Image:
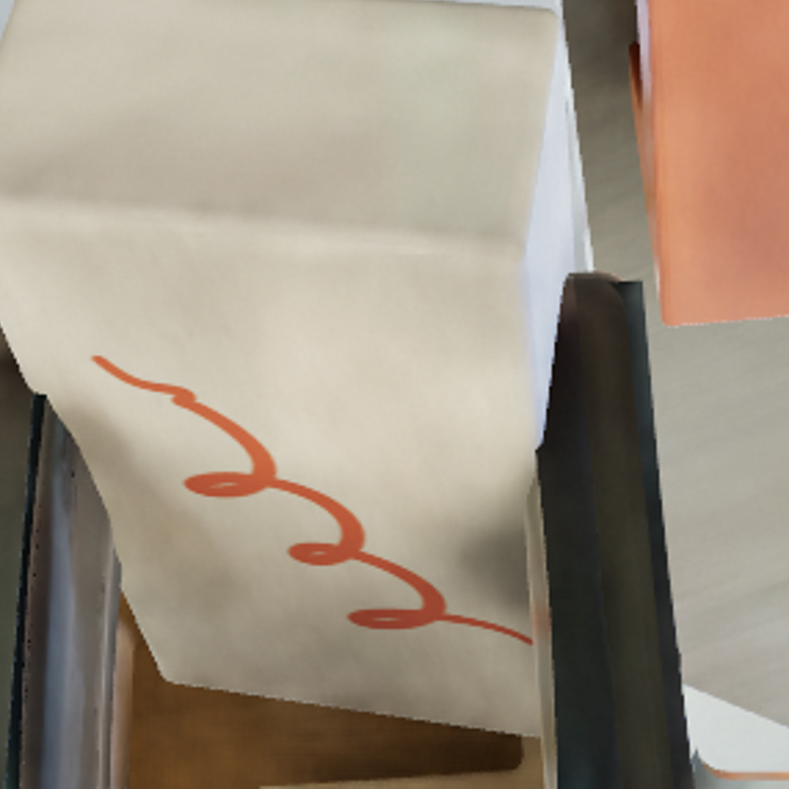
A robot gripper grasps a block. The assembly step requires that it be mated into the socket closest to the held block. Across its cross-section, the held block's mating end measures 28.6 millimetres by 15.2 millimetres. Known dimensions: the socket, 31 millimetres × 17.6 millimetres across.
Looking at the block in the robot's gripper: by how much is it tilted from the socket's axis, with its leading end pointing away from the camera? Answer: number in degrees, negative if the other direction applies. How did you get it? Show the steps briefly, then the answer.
If it were straight, the block would be seen about 24° from end-on
It's seen about 24° from end-on
Its tail end leans 24 - 24 = 0°
So: 0

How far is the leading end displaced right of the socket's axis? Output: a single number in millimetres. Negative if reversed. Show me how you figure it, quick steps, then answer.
Leading end at (378,609), socket at (296,660)
Gap along the axis ≈ 2.9 mm
Pushed straight in, it lands at (383,626)
Its miss has a component of 94.3 px right
Scale that way ≈ 14.07 px/mm
Offset = 94.3 / 14.07 = 6.7 mm
So: 6.7

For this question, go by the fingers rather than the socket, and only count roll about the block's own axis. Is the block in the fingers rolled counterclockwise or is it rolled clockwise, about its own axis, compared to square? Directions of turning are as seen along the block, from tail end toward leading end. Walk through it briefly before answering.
Across its leading end, its midline runs from (184,583) to (581,638)
Square in the fingers, that would run from (179,618) to (582,600)
So it's rolled about 11° clockwise
So: Clockwise

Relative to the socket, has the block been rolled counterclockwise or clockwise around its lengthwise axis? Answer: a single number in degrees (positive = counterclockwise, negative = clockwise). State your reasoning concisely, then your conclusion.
Across its leading end, its midline runs from (184,583) to (581,638)
Matched to the socket, that would run from (179,623) to (582,596)
So it's rolled about 12° clockwise
So: -12

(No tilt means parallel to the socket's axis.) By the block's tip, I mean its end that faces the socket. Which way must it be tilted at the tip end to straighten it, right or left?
right

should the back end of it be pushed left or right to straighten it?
left

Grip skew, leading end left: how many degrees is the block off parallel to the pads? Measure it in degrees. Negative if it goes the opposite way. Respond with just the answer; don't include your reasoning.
0
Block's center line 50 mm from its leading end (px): (280,215)
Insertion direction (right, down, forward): [0.18, 0.62, 0.77]
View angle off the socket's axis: 23 degrees
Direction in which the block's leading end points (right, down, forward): [0.15, 0.63, 0.76]
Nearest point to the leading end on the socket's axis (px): (289,644)
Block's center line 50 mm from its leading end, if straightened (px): (253,231)
